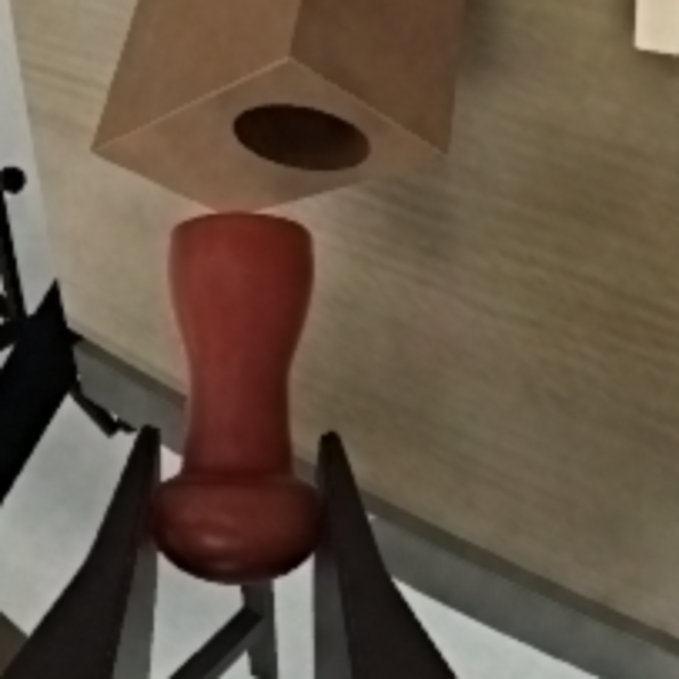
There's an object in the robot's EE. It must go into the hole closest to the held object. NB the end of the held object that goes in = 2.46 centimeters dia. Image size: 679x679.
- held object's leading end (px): (241, 234)
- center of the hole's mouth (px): (301, 139)
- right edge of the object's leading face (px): (312, 236)
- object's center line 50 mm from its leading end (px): (236, 537)
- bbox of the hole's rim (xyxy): [232, 104, 370, 171]
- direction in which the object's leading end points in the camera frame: [0.01, -0.92, 0.40]
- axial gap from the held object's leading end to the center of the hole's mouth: 21.4 mm
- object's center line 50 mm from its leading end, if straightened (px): (175, 530)
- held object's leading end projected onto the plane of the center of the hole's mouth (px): (265, 123)
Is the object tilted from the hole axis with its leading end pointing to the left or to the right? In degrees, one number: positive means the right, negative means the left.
-10.8
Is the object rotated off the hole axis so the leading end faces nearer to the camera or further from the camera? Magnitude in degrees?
nearer, 0.6°
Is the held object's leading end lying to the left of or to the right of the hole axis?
left
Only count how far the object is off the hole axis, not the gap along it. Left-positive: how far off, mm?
6.9 mm
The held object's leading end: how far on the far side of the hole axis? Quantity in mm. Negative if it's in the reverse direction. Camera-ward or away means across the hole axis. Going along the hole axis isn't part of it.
-3.5
